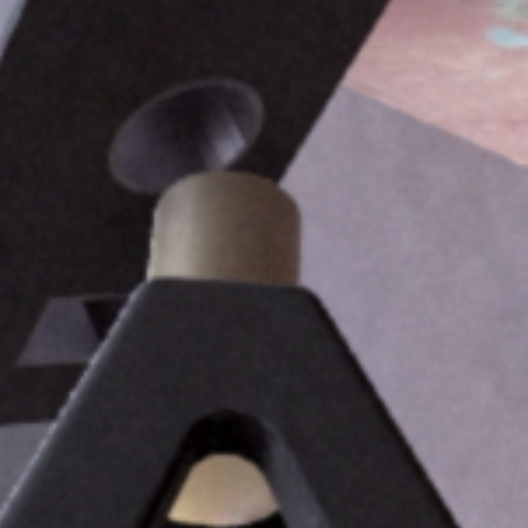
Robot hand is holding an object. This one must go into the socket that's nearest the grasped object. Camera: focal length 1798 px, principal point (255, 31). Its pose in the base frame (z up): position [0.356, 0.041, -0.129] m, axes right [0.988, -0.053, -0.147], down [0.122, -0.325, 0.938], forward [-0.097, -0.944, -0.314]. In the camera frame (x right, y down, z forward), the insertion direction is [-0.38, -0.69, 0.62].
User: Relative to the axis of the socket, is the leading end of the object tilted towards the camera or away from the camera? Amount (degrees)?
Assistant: 10° away
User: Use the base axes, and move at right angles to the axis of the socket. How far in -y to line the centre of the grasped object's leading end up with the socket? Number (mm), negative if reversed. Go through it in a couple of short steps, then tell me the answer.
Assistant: Move right ≈ -0.2 mm, along [0.82, 0.04, -0.57]
Move away from the camera ≈ 2.1 mm, along [0.22, -0.94, 0.26]
y: -0.2 × 0.04 + 2.1 × -0.94 = -2.0 mm
Answer: +2.0
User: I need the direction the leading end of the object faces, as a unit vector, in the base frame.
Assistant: [-0.10, -0.45, -0.89]
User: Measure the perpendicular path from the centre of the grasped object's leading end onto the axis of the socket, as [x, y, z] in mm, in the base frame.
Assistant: [0.3, -2.0, 0.6]
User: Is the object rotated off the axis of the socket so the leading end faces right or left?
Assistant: right
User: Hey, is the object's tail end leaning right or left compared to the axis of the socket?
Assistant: left
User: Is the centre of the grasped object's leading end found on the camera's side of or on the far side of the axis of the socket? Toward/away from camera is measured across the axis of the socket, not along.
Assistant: camera's side
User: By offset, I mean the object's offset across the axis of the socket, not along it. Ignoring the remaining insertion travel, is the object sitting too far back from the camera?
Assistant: No.
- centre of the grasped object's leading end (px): (228, 217)
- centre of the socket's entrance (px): (187, 137)
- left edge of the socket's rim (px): (120, 171)
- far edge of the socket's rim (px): (206, 175)
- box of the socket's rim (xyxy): [117, 85, 255, 187]
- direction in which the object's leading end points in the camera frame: [0.05, -0.70, 0.71]
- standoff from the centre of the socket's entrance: 11.6 mm
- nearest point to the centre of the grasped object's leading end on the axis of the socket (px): (233, 230)
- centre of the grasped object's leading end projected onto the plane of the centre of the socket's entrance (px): (182, 125)
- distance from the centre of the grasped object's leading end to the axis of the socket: 2.1 mm
